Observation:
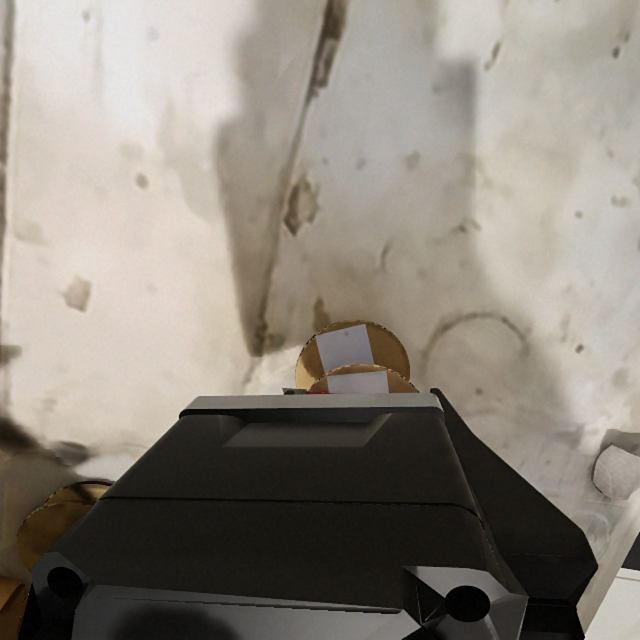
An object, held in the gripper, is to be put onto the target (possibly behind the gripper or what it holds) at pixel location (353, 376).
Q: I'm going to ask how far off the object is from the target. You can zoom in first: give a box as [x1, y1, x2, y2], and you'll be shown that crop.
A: [230, 230, 540, 540]
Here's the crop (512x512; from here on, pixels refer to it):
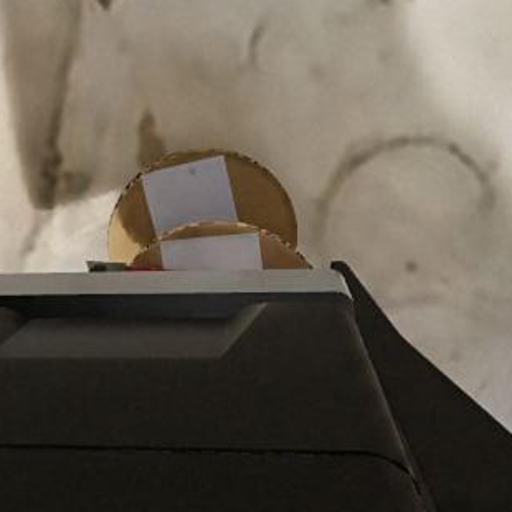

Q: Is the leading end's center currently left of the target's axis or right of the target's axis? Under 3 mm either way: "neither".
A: left

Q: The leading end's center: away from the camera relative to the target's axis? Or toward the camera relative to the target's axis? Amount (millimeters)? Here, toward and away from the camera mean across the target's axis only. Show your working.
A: Leading end at [220, 330], target at [203, 242]
Gap along the axis ≈ 32.0 mm
Pushed straight on, it lands at [200, 272]
Its miss has a component of 28.0 px away from the camera
Scale that way ≈ 3.11 px/mm
Offset = 28.0 / 3.11 = 9.0 mm
Final answer: away, 9.0 mm

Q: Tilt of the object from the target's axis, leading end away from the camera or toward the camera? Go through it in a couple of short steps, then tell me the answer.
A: Leading end at [220, 330]
10 mm back along its center line: [218, 346]
If it were straight, that would be at [227, 353]
The difference has a component of 8.0 px toward the camera
At about 3.71 px/mm, that's 8.0 / 3.71 = 2.2 mm
Its rear end leans asin(2.2 / 10) = 13° that way, so its leading end points away from the camera
Final answer: away

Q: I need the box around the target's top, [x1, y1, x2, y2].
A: [108, 149, 297, 327]

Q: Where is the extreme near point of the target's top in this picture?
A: [173, 154]

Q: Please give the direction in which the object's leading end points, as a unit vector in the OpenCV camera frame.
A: [0.13, -0.12, 0.98]

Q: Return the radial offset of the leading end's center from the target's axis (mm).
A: 9.8 mm
